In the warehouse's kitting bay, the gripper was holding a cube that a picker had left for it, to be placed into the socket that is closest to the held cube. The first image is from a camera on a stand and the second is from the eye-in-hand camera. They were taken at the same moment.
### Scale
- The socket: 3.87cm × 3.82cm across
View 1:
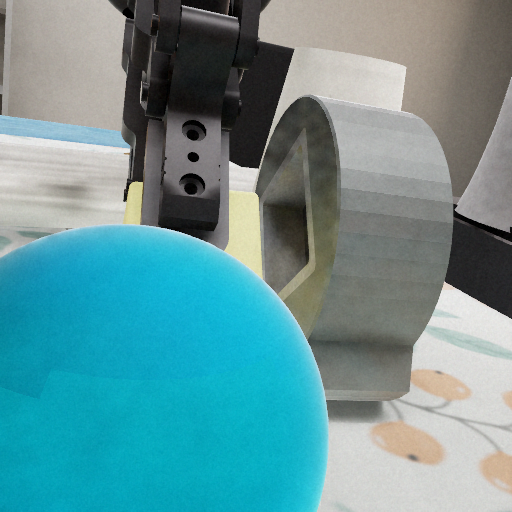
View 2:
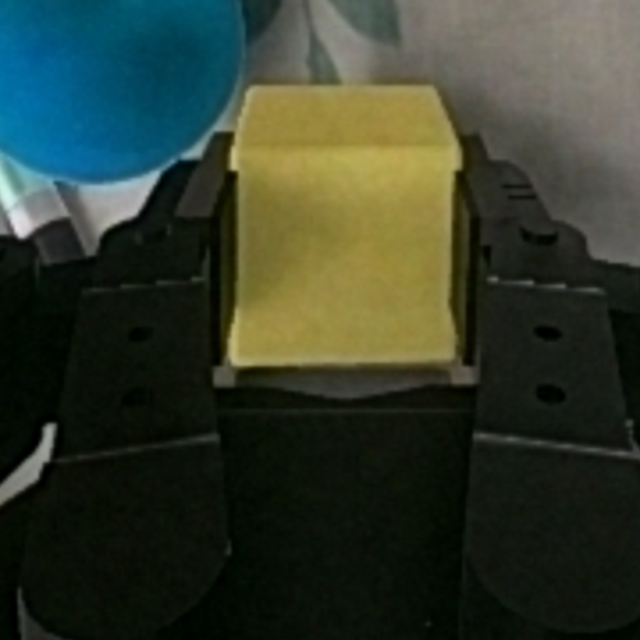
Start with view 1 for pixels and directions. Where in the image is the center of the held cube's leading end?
x=244, y=274
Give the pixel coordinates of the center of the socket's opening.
x=282, y=228
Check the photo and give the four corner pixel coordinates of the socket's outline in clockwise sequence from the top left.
x=301, y=142, x=309, y=261, x=266, y=305, x=262, y=204
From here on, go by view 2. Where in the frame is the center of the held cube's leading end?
x=341, y=307
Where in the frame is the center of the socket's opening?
x=342, y=439
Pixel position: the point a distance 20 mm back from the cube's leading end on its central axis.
x=343, y=201
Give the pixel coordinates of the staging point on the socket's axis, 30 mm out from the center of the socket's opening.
x=345, y=265
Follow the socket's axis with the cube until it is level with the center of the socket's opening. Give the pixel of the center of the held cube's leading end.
x=340, y=374
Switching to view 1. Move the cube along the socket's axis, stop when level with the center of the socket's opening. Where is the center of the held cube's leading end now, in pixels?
x=286, y=278
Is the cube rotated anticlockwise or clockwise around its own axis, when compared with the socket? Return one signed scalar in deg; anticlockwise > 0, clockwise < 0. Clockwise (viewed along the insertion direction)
+2.2
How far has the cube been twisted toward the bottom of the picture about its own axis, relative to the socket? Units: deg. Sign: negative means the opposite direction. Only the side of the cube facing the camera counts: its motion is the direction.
-2.2
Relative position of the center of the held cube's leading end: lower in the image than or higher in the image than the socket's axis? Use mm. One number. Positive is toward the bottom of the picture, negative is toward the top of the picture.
+15.1
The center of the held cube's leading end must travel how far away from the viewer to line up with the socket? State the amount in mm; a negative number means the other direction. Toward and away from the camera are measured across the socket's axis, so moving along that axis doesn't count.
+7.7
